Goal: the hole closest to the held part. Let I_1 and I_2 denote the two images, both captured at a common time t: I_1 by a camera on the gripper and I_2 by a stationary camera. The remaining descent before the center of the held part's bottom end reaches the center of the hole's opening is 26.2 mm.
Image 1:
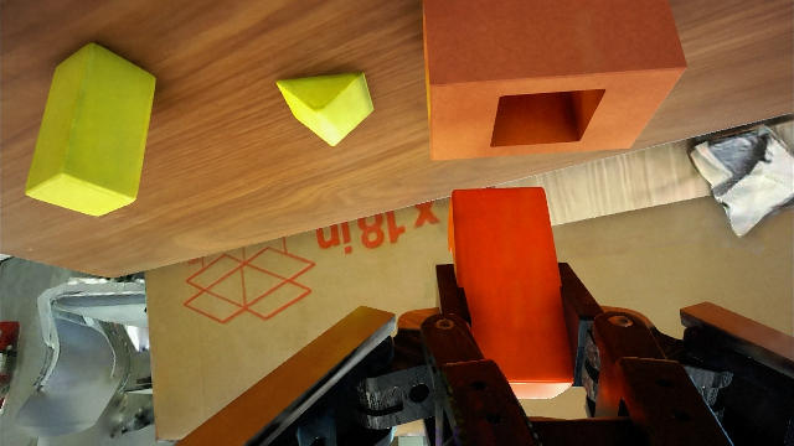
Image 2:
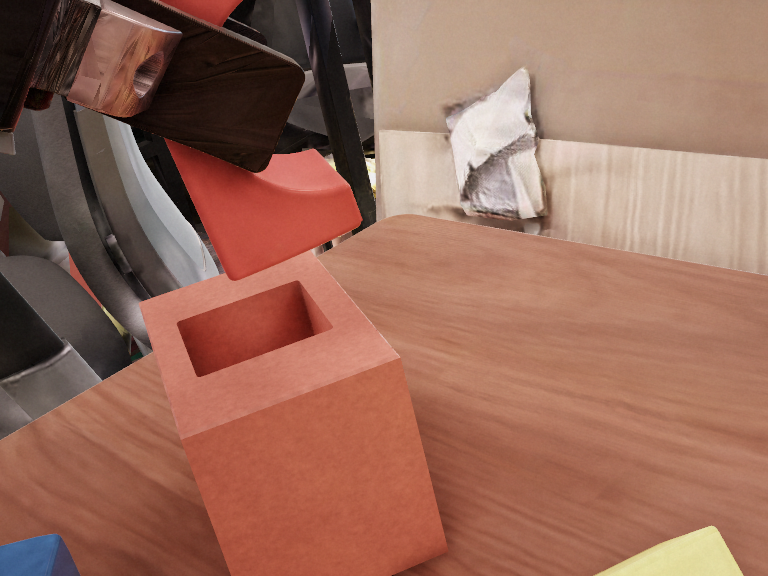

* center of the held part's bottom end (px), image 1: (492, 207)
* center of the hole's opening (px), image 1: (542, 120)
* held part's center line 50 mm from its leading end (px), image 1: (508, 356)
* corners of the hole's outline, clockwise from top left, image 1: (499, 95), (606, 88), (579, 141), (489, 147)
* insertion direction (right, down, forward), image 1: [-0.03, -0.93, 0.36]
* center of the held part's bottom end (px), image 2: (284, 232)
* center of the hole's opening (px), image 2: (251, 325)
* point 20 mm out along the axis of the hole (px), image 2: (227, 248)
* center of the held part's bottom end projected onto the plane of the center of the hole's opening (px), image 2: (315, 340)
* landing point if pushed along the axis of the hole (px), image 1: (484, 140)
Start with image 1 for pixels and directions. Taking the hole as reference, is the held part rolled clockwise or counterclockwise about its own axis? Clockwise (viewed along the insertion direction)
clockwise
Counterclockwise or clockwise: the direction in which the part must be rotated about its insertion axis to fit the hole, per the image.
counterclockwise
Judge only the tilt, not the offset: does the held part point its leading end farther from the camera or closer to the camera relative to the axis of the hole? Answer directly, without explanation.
farther
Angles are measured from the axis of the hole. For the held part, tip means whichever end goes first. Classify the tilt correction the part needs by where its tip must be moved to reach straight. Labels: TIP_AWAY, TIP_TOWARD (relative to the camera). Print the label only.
TIP_TOWARD
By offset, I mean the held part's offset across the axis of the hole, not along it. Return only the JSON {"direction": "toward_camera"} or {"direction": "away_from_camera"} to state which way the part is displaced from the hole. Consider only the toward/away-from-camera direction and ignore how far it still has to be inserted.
{"direction": "away_from_camera"}
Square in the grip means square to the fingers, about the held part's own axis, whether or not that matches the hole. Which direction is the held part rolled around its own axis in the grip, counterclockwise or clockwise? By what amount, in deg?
0°
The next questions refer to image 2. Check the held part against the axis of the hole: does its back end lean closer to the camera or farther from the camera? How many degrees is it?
closer, 1°
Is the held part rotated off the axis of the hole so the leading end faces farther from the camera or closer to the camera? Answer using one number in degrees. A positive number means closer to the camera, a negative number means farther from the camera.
-1
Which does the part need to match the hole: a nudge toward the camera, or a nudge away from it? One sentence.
It needs a nudge away from the camera.
